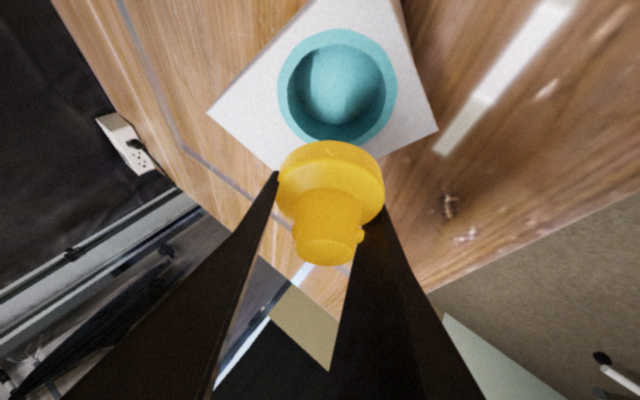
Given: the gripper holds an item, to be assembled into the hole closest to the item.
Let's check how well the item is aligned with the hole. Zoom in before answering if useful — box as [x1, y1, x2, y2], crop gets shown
[150, 0, 540, 390]
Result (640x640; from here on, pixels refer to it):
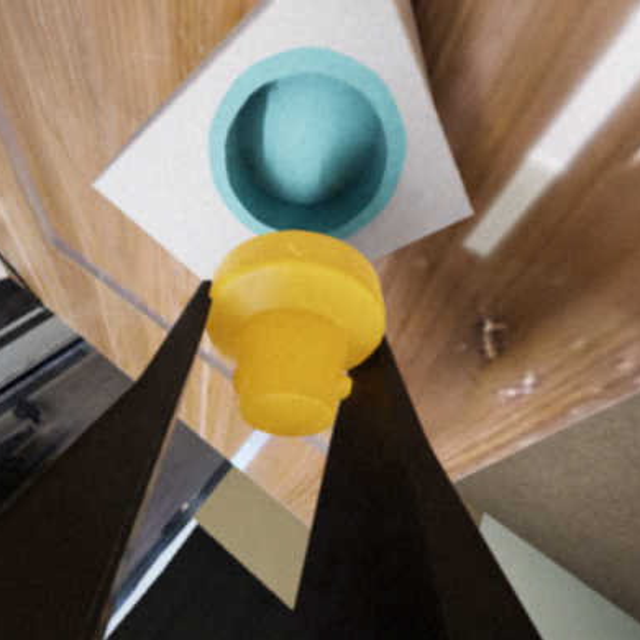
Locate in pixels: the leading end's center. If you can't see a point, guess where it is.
[294, 301]
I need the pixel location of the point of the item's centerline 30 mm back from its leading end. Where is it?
[286, 415]
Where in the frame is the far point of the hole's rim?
[299, 235]
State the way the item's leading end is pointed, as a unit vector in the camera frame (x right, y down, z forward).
[0.08, -0.77, 0.64]
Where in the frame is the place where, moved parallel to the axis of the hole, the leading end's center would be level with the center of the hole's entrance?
[300, 223]
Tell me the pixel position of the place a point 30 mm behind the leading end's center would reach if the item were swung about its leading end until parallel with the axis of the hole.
[286, 415]
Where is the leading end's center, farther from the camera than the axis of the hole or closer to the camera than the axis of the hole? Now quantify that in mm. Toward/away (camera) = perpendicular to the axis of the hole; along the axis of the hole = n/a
Farther, 17.0 mm
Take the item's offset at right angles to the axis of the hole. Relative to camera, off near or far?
Far
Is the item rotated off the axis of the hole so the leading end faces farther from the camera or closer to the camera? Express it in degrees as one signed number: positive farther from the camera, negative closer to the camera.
0
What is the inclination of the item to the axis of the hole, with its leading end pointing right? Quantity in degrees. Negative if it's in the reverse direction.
0
